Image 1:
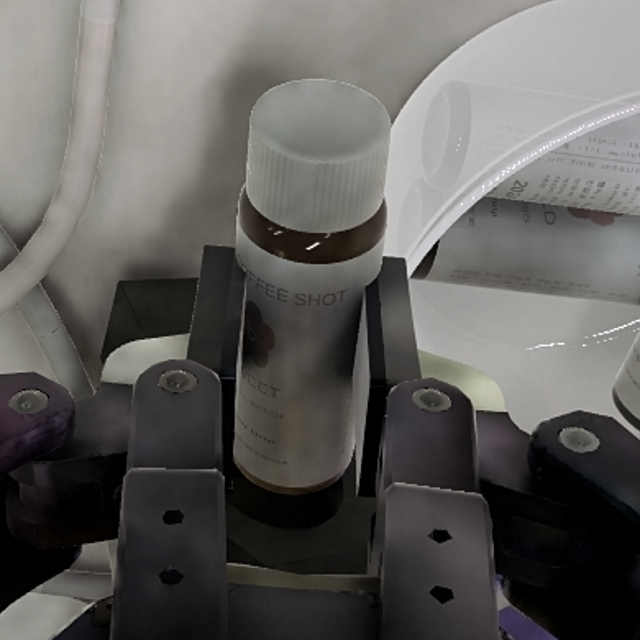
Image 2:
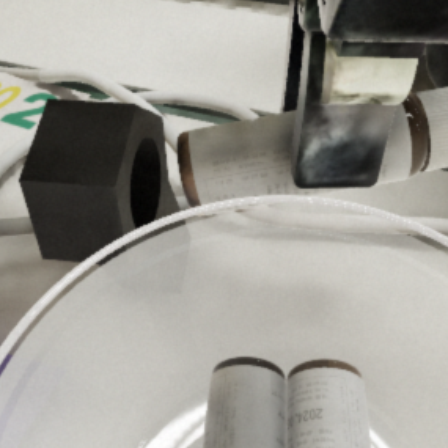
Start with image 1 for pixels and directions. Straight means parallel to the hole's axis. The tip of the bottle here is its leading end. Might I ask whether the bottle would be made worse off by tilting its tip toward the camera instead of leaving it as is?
No
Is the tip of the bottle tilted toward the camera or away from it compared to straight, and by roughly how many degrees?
Away from the camera, 12°
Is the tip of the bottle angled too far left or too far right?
Too far right
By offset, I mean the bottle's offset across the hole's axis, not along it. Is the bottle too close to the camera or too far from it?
Too close
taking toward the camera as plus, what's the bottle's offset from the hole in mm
+4.3 mm
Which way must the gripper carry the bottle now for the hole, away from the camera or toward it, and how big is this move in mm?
Away from the camera, 4.3 mm.
